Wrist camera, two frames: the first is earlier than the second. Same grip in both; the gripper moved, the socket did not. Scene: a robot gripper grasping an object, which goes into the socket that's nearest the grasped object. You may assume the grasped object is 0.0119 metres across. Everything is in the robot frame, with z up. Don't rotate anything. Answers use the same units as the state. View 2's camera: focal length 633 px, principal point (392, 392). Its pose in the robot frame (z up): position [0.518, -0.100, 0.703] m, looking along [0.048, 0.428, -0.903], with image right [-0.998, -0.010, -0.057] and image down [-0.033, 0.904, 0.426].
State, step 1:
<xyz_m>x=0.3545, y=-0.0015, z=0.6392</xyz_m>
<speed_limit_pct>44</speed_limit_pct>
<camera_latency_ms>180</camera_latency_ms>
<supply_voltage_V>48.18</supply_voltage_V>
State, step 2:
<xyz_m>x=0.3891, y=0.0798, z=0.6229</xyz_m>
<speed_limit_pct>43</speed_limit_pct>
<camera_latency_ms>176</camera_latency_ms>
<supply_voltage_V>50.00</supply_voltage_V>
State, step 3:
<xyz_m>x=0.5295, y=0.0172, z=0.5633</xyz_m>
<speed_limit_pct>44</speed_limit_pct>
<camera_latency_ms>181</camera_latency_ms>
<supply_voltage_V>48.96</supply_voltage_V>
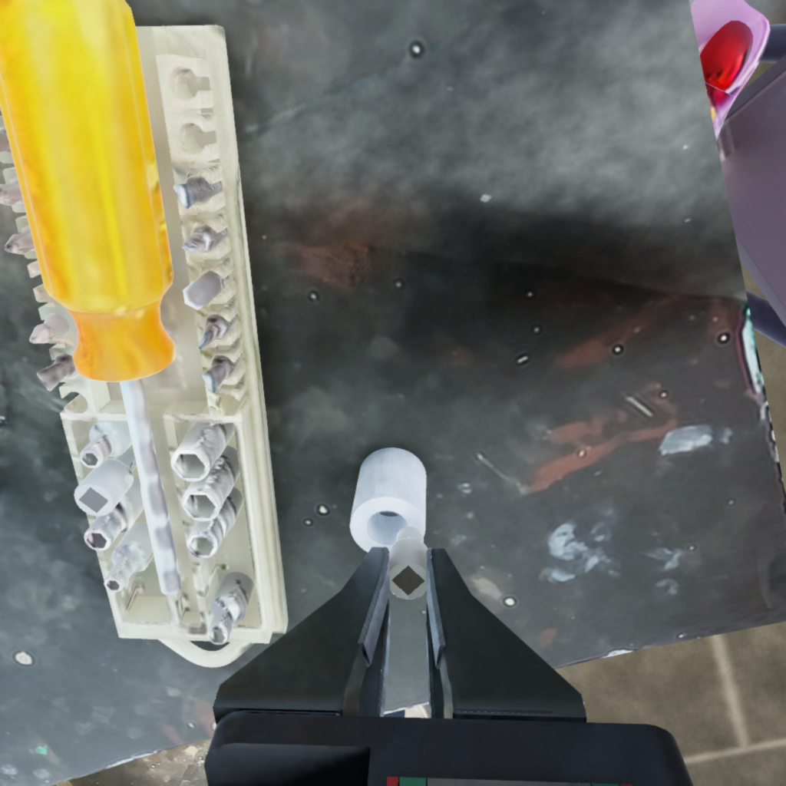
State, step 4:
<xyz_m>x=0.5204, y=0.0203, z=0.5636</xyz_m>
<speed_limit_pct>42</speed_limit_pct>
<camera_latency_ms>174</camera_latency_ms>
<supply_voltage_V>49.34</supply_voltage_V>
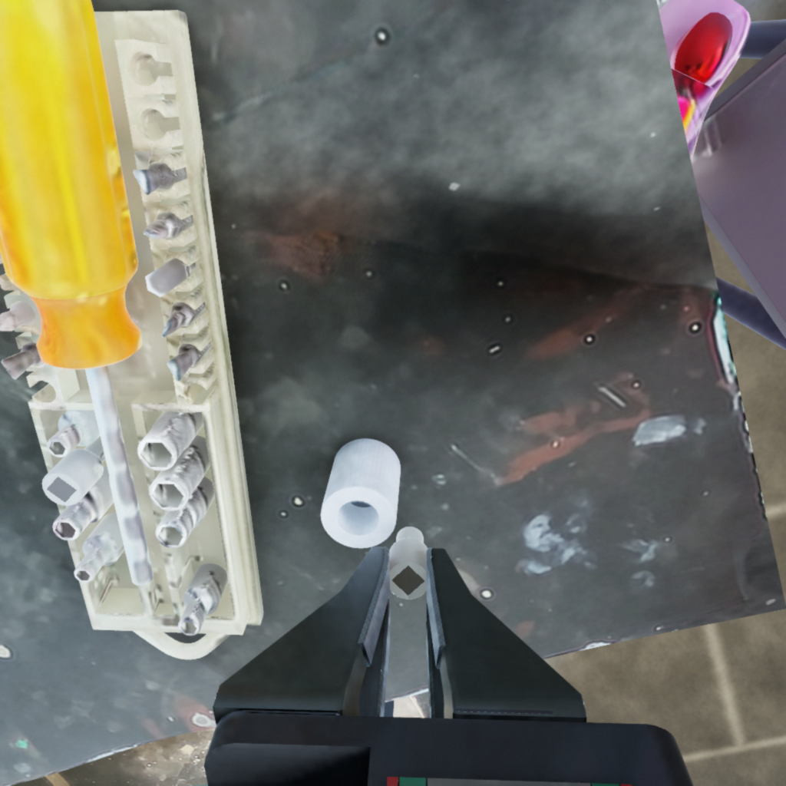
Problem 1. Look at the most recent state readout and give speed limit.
42%
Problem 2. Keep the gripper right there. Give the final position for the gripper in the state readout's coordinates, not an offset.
x=0.5204, y=0.0203, z=0.5636
